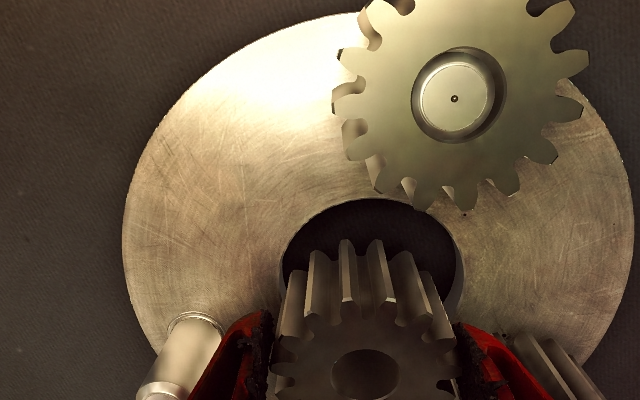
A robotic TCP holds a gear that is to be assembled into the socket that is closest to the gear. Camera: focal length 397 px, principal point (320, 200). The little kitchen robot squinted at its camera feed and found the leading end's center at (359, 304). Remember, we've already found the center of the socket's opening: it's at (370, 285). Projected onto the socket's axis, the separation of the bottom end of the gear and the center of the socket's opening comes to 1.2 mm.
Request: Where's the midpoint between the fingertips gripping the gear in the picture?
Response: (361, 339)

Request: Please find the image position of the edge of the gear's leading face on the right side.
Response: (436, 297)

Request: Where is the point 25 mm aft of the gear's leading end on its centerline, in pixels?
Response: (365, 376)

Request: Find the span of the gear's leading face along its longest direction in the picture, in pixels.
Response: 154 px

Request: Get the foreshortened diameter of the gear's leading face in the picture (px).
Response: 124 px

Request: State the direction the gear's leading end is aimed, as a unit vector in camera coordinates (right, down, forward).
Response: [0.03, -0.39, 0.92]

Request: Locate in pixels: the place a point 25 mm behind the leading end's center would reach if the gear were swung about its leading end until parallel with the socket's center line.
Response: (365, 373)

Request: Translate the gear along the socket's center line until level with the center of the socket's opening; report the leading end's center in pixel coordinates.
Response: (358, 302)

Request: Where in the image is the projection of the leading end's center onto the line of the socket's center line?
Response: (370, 287)

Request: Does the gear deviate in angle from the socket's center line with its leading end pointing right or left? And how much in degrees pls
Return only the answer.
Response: 0 deg

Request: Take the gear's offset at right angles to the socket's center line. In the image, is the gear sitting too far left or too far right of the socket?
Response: Left

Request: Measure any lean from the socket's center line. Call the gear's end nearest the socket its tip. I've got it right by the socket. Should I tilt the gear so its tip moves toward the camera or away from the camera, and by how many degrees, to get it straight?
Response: Tip away from the camera, 2°

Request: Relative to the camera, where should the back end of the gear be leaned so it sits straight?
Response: Toward the camera

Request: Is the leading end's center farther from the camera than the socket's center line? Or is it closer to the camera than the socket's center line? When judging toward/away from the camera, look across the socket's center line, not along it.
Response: farther

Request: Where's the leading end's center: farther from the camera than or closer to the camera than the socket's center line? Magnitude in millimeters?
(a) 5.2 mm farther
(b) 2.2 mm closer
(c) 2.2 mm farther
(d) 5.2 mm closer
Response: a

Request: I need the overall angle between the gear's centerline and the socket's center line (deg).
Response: 2 deg
